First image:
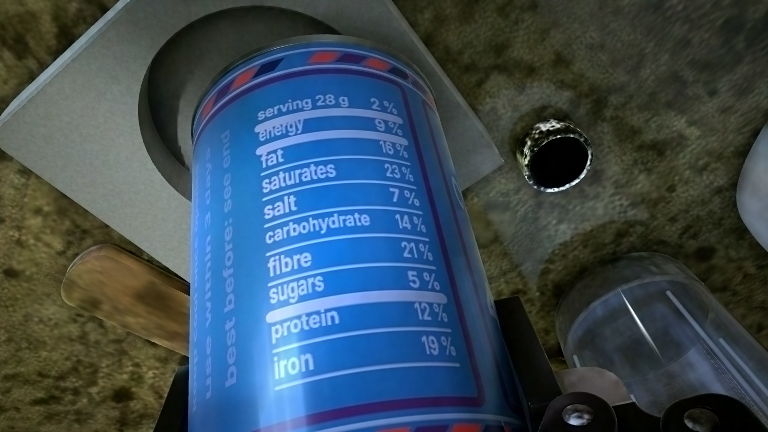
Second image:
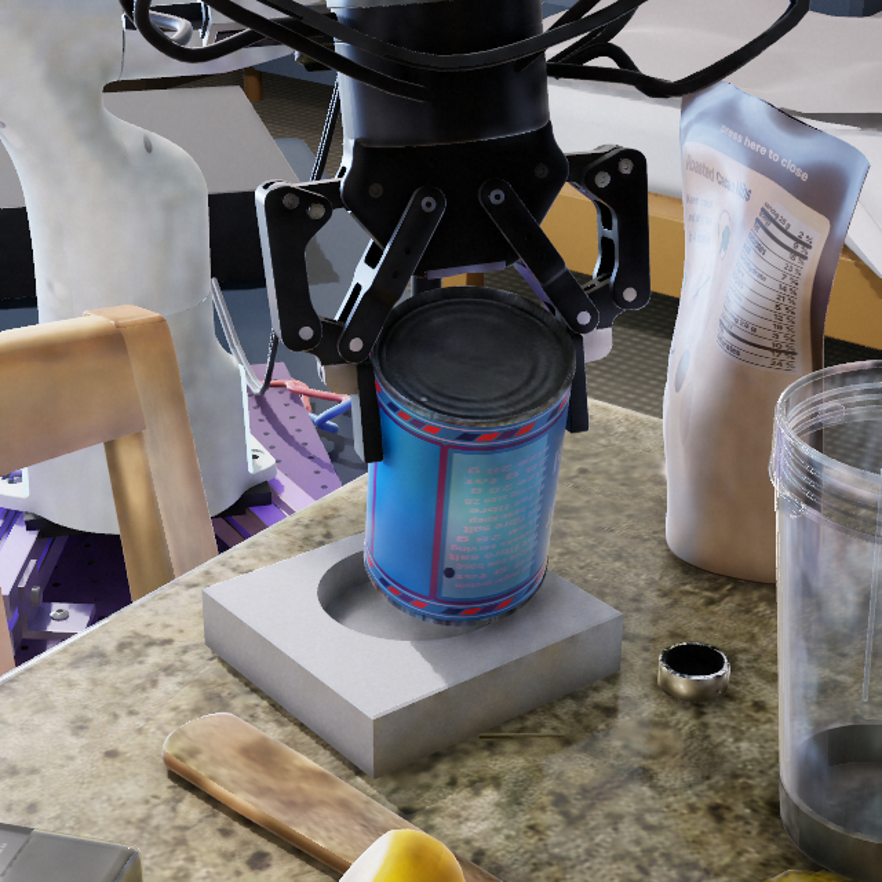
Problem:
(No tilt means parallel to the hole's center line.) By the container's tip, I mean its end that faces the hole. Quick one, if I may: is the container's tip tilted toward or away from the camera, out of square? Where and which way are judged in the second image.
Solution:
Away
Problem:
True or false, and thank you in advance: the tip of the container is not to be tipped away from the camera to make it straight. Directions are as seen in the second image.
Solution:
True
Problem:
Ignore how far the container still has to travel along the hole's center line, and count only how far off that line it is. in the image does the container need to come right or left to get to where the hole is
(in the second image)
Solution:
left
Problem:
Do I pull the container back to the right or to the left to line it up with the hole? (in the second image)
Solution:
left
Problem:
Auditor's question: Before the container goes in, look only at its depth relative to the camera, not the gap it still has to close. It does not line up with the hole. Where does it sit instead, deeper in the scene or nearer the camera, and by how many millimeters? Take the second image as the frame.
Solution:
Deeper in the scene, 4.6 mm
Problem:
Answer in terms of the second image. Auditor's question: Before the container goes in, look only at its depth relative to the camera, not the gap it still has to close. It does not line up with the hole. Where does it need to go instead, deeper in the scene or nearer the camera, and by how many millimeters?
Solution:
Nearer the camera, 4.6 mm
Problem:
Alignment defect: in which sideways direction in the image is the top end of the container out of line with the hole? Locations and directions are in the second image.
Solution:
Right
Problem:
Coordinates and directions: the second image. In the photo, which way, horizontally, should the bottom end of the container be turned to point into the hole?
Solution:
Right
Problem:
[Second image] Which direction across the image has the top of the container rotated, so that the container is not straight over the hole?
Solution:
Right
